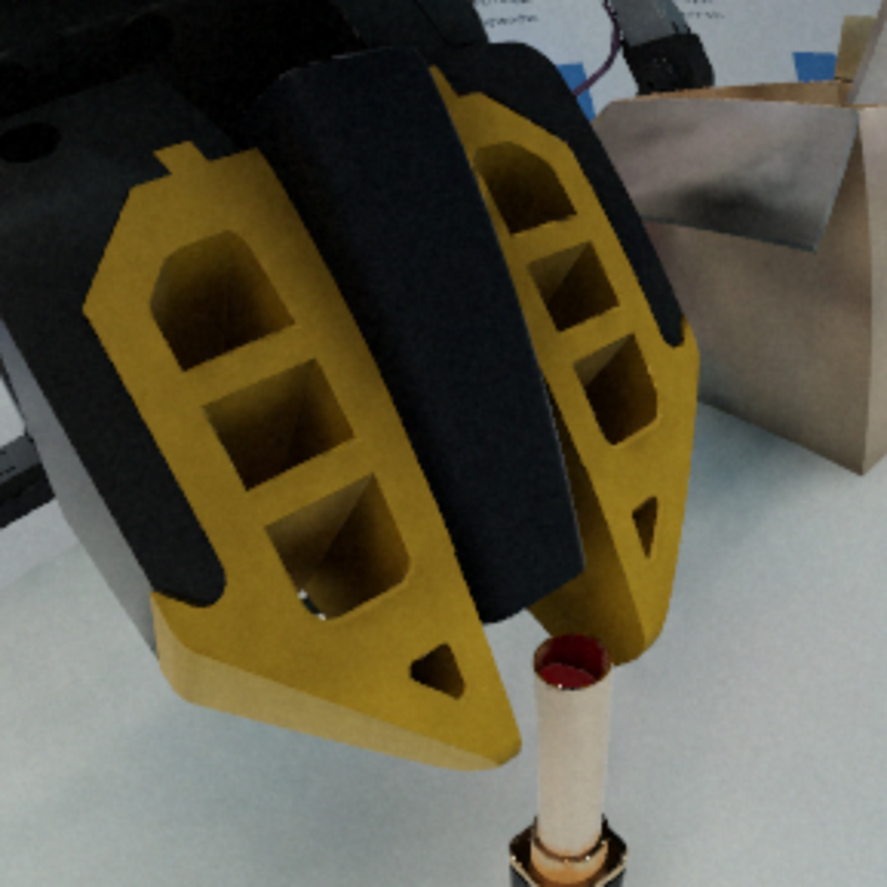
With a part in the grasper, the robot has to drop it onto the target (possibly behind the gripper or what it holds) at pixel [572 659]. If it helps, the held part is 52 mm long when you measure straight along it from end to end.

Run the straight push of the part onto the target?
No. Swing the part's upper end 6 deg right and 9 deg to the near side, pivoting on its lower end. Move the part 7.1 mm right and 3.2 mm to the near side. Then guide it straight on.

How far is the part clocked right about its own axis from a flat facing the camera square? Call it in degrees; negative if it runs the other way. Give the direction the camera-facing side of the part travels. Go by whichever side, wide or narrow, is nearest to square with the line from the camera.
+31

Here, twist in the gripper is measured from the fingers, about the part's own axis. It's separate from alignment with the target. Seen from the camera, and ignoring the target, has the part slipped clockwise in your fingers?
Yes

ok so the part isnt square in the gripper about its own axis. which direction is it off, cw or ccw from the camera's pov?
cw

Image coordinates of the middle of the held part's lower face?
x=501, y=576

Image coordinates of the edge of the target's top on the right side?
x=613, y=656

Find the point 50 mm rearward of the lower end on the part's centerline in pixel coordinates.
x=332, y=99

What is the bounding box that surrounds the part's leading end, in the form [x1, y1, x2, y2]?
[410, 531, 597, 631]

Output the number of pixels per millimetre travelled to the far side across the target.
6.4

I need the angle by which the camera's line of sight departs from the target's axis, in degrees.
46 deg

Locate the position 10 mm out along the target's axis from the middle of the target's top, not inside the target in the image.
x=569, y=587

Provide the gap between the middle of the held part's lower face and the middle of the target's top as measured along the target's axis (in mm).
9.7 mm

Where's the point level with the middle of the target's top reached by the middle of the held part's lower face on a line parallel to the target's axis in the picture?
x=509, y=644
